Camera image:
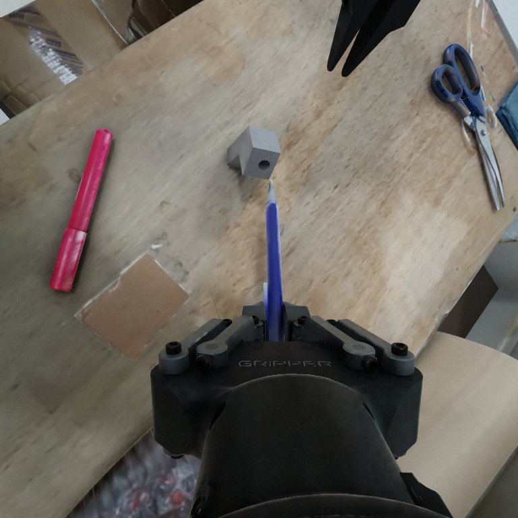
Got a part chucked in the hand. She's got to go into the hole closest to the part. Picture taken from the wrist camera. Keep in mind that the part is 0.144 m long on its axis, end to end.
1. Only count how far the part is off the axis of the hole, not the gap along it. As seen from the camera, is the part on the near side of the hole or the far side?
near
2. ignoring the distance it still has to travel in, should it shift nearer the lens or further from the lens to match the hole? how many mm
further from the lens, 4.8 mm
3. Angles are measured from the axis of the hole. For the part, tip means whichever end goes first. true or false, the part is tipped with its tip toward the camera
true
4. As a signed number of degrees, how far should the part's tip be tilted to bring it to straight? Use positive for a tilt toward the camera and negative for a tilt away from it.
-10°
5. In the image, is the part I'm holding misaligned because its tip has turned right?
Yes
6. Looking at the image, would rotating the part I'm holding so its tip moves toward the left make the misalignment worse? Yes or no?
No
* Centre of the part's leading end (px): (271, 180)
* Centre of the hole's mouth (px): (264, 165)
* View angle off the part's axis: 52 degrees
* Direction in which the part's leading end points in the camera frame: [-0.01, -0.91, 0.42]
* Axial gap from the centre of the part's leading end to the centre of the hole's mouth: 25.3 mm
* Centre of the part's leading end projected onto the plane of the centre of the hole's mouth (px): (266, 159)
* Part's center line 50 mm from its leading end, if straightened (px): (282, 229)
